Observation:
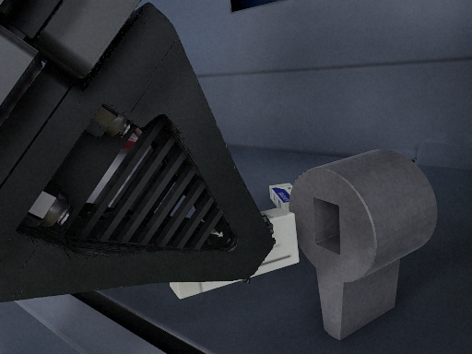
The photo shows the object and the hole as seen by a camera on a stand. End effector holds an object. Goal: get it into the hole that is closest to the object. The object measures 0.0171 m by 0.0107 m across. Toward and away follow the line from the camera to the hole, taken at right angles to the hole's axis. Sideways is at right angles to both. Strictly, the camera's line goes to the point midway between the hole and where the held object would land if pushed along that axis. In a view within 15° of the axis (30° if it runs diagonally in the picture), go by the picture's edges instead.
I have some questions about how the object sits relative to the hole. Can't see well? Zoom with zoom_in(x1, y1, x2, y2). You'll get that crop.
zoom_in(240, 170, 360, 290)
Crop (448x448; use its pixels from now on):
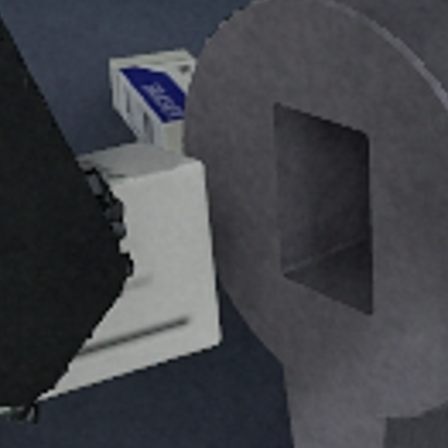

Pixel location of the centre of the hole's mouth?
(322, 208)

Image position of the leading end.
(182, 239)

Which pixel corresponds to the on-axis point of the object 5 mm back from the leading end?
(135, 252)

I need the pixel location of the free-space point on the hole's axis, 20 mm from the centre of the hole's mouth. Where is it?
(167, 271)

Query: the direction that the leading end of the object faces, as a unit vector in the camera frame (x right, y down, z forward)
[0.90, -0.18, 0.39]

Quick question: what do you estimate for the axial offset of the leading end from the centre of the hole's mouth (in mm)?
19.8

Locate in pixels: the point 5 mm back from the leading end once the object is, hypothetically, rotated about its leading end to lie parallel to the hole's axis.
(139, 256)

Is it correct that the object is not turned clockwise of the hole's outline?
Yes

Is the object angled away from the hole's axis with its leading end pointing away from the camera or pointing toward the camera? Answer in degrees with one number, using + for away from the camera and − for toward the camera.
-6

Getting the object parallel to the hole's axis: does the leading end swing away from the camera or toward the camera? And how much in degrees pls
6 deg away

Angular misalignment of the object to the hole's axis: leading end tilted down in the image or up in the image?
down

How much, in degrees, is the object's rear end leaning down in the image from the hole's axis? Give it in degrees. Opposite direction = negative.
-5

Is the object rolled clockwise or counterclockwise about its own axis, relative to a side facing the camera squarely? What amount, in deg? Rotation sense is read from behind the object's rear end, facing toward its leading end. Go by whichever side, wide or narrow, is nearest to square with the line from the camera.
21 deg clockwise

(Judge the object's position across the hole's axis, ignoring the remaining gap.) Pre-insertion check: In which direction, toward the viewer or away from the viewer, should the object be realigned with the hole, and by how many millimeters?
Away from the viewer, 4.0 mm

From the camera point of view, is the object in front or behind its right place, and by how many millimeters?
In front, 4.0 mm

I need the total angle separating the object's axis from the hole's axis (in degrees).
8
